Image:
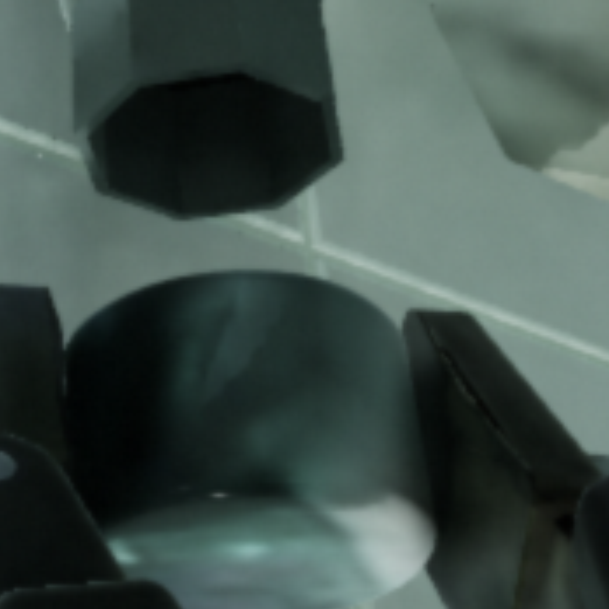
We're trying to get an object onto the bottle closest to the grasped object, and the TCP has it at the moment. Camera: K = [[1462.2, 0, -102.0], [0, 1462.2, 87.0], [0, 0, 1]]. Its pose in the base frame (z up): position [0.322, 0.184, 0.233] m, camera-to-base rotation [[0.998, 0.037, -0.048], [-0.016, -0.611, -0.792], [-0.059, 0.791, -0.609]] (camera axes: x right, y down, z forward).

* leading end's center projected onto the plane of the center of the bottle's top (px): (211, 160)
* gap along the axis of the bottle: 25 mm
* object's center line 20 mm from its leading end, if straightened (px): (244, 532)
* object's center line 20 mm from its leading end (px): (246, 531)
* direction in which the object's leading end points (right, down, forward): [0.05, -0.79, 0.61]
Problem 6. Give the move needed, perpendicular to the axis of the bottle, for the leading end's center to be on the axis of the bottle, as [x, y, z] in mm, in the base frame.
[-0.5, 2.5, 0.0]
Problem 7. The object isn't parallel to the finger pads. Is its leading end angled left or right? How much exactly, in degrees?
left, 1 degree
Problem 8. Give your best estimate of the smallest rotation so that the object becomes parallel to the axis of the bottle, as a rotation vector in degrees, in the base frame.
[0, 0, 0]
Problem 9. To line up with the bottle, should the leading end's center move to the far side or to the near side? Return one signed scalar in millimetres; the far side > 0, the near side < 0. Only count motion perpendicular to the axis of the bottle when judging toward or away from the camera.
-3
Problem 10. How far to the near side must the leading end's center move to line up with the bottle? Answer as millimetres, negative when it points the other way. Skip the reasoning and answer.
3
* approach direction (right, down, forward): [0.06, -0.79, 0.61]
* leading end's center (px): (228, 349)
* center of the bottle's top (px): (210, 148)
